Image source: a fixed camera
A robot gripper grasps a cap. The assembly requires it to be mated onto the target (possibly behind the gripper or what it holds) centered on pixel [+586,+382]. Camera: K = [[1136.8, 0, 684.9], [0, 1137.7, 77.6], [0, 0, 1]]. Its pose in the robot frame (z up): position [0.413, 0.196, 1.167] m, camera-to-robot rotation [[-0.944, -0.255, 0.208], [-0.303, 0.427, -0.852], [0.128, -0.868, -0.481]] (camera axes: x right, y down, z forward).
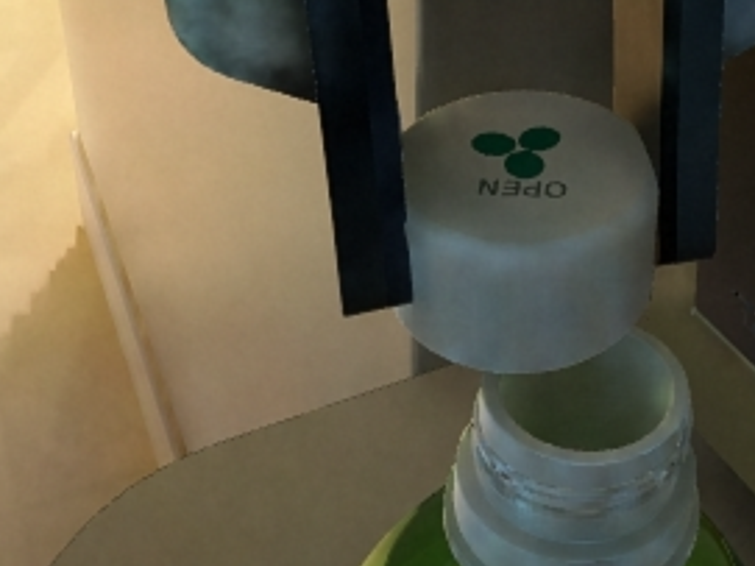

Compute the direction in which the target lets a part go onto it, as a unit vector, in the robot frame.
[0.00, 0.00, -1.00]

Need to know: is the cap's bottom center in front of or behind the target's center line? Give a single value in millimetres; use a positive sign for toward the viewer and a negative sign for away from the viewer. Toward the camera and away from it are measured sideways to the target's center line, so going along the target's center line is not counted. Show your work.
Bottom at [522, 281], target at [586, 382]
Gap along the axis ≈ 12.4 mm
Pushed straight on, it lands at [516, 361]
Its miss has a component of 16.5 px away from the viewer
Scale that way ≈ 5.97 px/mm
Offset = 16.5 / 5.97 = 2.8 mm
Final answer: -2.8

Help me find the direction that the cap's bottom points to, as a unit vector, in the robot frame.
[-0.03, -0.07, -1.00]

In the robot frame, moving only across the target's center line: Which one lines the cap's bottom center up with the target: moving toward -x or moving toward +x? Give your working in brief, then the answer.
Move to the right ≈ 8.6 mm, along [-0.94, -0.34, 0.00]
Move away from the viewer ≈ -2.8 mm, along [0.34, -0.94, 0.00]
x: 8.6 × -0.94 + -2.8 × 0.34 = -9.0 mm
Final answer: -x

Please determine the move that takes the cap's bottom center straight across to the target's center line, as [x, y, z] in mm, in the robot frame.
[-9.0, -0.3, 0.0]

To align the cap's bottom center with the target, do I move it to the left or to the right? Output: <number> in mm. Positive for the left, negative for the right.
-8.6

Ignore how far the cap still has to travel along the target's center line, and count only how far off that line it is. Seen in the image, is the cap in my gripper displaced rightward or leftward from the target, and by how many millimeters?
Leftward, 8.6 mm

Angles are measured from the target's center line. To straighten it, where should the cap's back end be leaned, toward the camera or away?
It should be leaned away from the camera.

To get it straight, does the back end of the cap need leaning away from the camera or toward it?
Away from the camera
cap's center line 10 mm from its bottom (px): [523, 213]
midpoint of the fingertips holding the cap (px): [521, 247]
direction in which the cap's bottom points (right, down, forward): [-0.08, 0.84, 0.53]
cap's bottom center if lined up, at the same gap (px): [596, 302]
